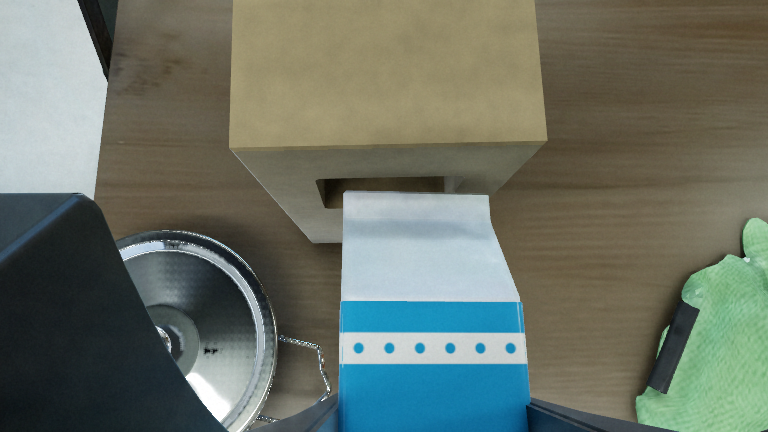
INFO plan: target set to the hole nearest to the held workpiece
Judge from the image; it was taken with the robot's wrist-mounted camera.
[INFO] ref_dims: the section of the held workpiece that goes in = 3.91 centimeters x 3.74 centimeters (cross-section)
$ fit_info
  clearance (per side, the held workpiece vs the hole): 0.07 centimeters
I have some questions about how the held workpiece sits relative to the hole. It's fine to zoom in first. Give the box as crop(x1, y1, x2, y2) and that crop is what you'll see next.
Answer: crop(190, 2, 620, 432)
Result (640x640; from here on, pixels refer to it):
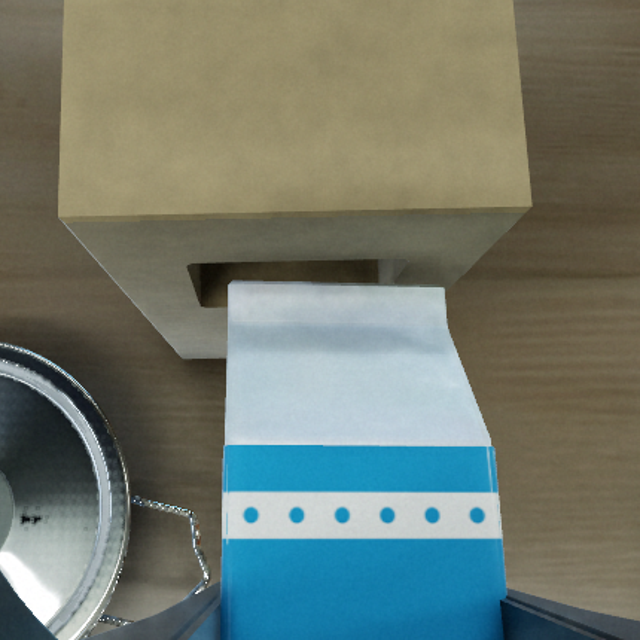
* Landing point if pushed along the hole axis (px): (335, 261)
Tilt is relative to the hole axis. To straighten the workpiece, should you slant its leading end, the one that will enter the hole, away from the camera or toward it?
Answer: toward
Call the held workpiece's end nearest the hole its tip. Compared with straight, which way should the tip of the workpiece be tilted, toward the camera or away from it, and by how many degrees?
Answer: Toward the camera, 5°
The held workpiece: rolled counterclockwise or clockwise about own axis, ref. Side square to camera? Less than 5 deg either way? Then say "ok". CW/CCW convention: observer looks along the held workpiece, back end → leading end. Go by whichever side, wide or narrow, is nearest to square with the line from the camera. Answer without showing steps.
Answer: Clockwise
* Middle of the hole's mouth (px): (293, 286)
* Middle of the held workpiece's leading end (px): (336, 282)
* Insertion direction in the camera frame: [-0.03, -0.98, 0.19]
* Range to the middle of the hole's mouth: 15.2 cm
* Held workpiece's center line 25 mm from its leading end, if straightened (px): (342, 426)
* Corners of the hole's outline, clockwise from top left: (181, 263), (410, 258), (380, 303), (201, 307)
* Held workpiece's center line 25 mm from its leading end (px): (340, 425)
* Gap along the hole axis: 4 mm
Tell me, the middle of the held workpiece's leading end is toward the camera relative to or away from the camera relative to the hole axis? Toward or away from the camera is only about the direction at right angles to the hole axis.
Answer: Toward
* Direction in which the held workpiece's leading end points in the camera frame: [-0.01, -0.96, 0.26]
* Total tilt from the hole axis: 5 deg
